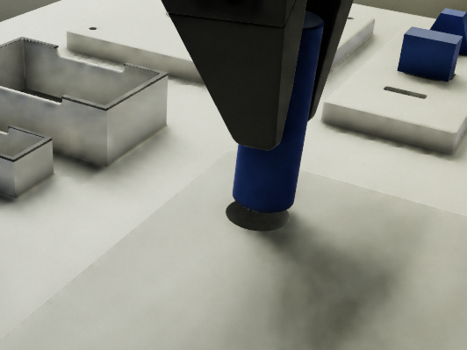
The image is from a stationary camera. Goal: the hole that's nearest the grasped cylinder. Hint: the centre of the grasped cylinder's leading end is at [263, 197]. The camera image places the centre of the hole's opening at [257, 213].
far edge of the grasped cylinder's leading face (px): [264, 182]
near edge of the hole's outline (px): [255, 230]
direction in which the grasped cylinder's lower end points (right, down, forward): [-0.08, 0.85, 0.51]
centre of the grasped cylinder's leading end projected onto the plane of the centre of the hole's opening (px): [261, 211]
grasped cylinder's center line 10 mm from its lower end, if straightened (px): [266, 164]

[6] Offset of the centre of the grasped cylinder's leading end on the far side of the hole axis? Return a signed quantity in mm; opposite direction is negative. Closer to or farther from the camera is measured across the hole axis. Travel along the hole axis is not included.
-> 1

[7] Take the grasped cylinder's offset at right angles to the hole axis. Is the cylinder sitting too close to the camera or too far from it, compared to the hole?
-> Too far
